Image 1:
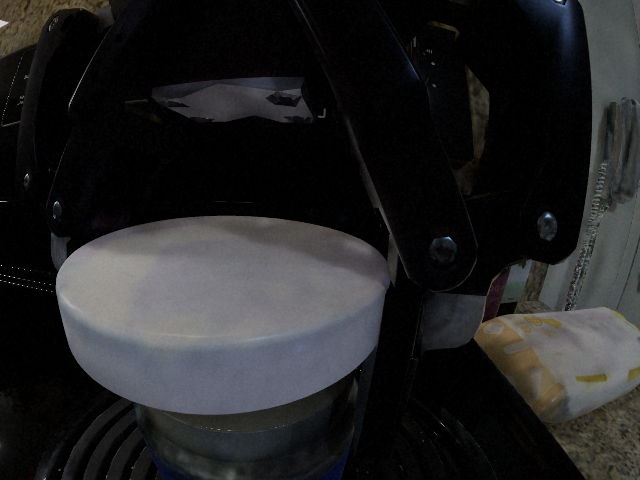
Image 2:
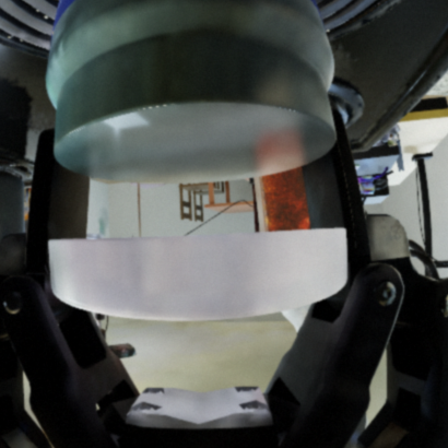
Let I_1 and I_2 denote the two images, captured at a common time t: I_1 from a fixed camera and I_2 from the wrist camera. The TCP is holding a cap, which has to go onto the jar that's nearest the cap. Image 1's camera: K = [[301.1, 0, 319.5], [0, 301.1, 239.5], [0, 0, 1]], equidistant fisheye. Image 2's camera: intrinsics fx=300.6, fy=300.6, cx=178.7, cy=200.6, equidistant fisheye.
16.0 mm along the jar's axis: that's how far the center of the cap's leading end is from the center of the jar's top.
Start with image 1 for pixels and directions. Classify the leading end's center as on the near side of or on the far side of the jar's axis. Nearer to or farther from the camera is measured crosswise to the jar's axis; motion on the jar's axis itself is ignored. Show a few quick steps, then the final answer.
Image 1: leading end at [223, 298], jar at [242, 340]
Image 2: leading end at [196, 236], jar at [194, 161]
Let g be the gap along the axis, d the offset away from image 1's camera, and s the offset to the right in image 1
s ≈ -3.8 mm
In image 1 it looks 9.0 mm out along the axis: 0.81 g + 0.59 d + 0.02 s = 9.0
In image 2 it looks 17.3 mm out along the axis: 0.97 g - 0.21 d - 0.11 s = 17.3
Solving: g = 16.0 mm, d = -6.6 mm
Answer: near side
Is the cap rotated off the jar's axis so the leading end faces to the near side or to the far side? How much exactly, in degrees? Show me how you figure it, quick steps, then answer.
If it were straight, the cap would be seen about 62° from end-on
It's seen about 63° from end-on
Its back end leans 63 - 62 = 1° to the far side, so its leading end points to the near side
Answer: near side, 1°
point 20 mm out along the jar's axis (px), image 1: [239, 268]
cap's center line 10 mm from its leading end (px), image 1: [221, 253]
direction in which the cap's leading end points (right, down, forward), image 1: [-0.06, 0.96, 0.26]
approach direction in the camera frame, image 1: [-0.08, 0.95, 0.29]
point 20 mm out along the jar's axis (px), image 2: [199, 256]
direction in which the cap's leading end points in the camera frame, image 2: [-0.02, -0.99, 0.13]
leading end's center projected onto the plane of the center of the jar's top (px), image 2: [192, 168]
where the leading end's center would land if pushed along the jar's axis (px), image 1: [228, 356]
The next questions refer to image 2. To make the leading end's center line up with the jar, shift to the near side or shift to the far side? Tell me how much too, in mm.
near side, 7.4 mm
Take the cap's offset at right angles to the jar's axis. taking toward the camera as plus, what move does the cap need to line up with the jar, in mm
+7.4 mm
